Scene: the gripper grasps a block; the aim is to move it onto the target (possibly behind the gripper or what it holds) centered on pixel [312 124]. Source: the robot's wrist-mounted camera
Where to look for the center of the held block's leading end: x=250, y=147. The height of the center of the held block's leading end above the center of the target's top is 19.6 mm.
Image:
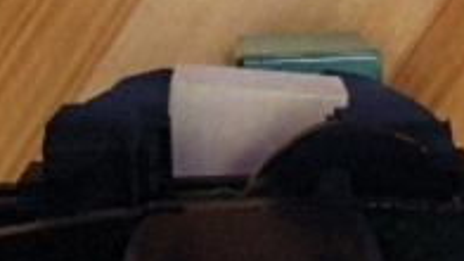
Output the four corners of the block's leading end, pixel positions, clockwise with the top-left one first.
x=176, y=60, x=340, y=75, x=323, y=233, x=161, y=219
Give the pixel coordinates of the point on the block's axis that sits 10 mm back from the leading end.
x=251, y=163
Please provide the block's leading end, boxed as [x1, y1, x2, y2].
[161, 60, 340, 233]
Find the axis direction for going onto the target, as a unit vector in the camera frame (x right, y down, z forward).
[-0.06, -0.09, 0.99]
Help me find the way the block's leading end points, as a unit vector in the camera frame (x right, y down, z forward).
[-0.05, -0.08, 1.00]
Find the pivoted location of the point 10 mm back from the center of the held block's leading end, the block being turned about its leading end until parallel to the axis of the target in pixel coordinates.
x=251, y=164
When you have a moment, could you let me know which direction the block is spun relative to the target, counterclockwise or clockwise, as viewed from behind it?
Clockwise
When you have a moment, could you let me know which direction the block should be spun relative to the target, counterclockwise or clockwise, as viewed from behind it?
Counterclockwise
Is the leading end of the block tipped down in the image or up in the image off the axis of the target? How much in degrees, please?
0°
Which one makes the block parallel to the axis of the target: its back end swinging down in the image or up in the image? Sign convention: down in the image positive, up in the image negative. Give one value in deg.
0
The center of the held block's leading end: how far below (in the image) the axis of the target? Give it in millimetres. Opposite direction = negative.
-1
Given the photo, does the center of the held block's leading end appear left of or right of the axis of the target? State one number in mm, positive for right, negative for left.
-13
